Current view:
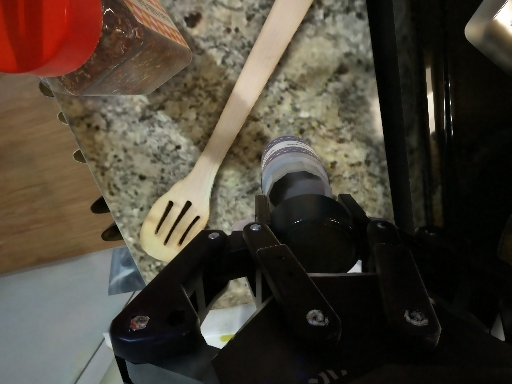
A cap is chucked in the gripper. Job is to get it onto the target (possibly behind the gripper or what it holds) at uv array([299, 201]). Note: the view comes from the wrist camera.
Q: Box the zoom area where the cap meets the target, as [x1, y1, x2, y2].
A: [240, 140, 400, 300]
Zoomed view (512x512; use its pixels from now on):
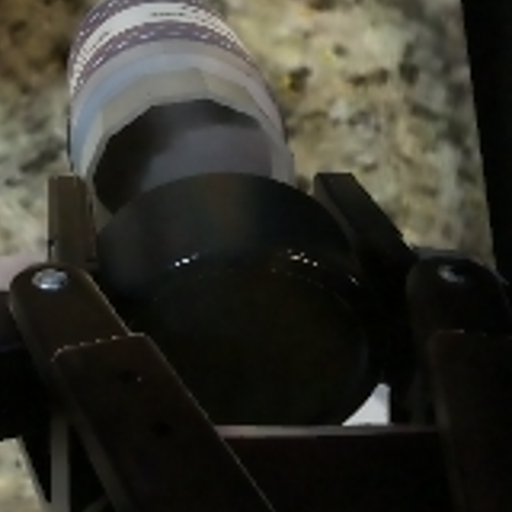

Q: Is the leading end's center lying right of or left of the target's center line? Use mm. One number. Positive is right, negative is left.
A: 0.0

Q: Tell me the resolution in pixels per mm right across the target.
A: 5.6

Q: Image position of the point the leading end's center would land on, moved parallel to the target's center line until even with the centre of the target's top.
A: (203, 243)

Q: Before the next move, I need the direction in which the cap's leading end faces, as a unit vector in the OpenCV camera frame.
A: [-0.02, -0.53, 0.85]

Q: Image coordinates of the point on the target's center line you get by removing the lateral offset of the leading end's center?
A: (198, 226)

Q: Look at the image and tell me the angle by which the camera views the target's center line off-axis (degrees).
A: 23

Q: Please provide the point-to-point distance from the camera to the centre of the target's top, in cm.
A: 16.4 cm

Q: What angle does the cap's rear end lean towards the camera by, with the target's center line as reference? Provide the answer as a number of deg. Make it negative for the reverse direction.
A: -13

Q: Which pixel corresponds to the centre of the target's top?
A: (189, 195)

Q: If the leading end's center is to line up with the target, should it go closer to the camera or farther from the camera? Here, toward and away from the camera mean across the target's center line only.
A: closer

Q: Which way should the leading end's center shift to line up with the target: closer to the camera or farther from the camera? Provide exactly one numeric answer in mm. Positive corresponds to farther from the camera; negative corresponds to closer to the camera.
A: -10.0

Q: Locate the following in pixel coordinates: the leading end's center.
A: (213, 278)
